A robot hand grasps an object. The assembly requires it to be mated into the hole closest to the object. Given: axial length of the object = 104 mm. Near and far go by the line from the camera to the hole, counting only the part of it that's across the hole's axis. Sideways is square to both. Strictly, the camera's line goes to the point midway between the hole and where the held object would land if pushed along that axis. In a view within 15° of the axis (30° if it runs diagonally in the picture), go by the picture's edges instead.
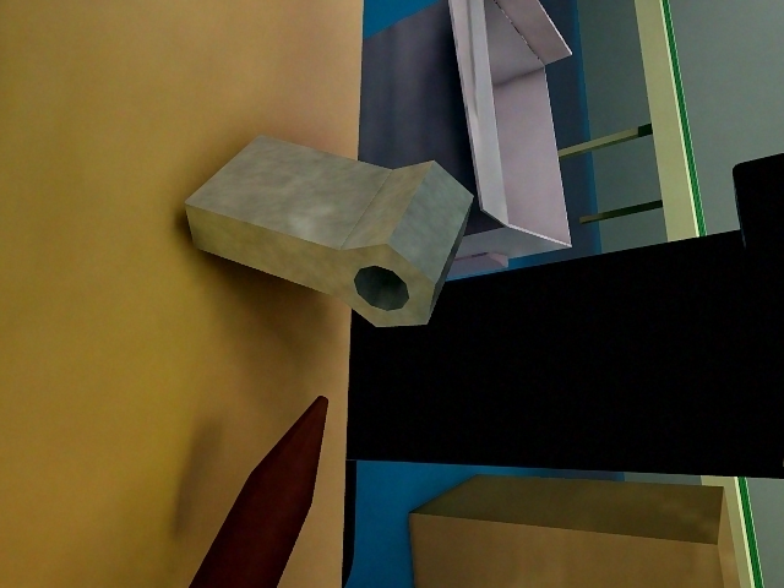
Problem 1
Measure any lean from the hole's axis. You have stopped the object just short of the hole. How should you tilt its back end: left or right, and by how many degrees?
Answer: Left, 2°
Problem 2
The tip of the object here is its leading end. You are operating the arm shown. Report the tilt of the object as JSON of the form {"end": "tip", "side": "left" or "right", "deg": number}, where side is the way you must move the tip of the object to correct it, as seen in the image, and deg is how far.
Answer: {"end": "tip", "side": "right", "deg": 2}
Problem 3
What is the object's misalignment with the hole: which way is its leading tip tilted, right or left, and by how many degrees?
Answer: Left, 2 degrees
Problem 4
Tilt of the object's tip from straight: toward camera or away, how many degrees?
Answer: Away, 5°
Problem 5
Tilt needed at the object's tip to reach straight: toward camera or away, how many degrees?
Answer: Toward, 5°
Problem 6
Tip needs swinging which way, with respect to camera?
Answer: Toward the camera.
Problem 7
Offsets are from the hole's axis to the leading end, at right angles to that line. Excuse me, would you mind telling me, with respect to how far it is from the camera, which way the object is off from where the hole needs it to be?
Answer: Too near the camera
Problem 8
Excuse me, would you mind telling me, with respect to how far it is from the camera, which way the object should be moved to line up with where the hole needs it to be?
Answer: Farther from the camera
